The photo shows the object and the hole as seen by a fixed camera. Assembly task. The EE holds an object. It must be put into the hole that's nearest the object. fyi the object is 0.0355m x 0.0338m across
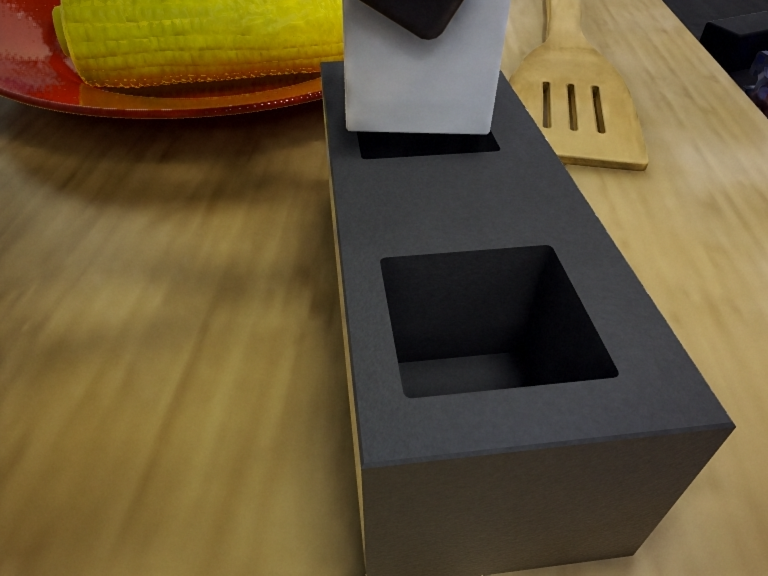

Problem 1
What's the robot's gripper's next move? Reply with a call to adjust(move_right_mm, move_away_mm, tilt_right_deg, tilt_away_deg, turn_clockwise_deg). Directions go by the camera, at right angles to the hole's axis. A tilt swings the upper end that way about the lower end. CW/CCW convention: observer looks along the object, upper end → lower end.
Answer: adjust(1.5, 1.0, -1, 0, -8)
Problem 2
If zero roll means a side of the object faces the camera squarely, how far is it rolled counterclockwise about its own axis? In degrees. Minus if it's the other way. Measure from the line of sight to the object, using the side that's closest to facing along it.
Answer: 3
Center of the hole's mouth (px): (421, 122)
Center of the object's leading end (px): (416, 103)
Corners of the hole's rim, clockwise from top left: (350, 98), (470, 92), (501, 151), (361, 159)
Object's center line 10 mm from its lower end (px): (418, 66)
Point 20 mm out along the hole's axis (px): (424, 49)
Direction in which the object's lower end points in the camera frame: [-0.02, 0.72, 0.69]
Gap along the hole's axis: 6.1 mm
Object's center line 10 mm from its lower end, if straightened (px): (418, 66)
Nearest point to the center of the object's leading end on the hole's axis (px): (422, 101)
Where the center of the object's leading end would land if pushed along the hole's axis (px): (415, 124)
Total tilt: 1 degree
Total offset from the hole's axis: 1.8 mm
